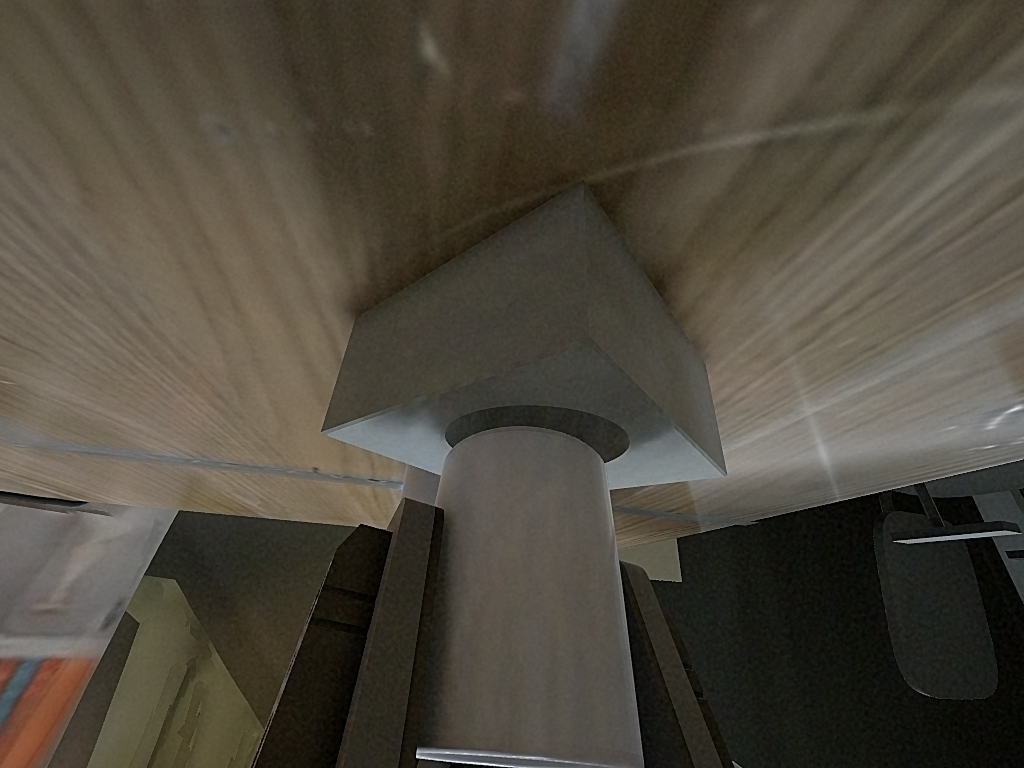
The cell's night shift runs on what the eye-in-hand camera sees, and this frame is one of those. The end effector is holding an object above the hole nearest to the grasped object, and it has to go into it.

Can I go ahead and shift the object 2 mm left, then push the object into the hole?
Not yet. That move goes the wrong way. Swing the object's tail end 16° to the far side, pivoting on its leading end. Shift the object 2 mm right. Then guide it straight in.

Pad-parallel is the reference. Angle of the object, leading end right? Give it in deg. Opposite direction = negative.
-1
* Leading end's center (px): (524, 476)
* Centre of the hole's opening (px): (535, 444)
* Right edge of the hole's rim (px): (627, 449)
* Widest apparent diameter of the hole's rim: 185 px
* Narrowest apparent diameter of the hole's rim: 65 px
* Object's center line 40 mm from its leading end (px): (514, 725)
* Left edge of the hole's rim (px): (445, 440)
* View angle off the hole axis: 70°
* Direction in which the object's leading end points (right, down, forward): [0.06, -0.71, 0.70]
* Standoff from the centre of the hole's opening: 7 mm
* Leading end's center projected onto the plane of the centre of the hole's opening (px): (525, 443)
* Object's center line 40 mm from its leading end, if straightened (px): (512, 720)
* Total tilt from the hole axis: 16°
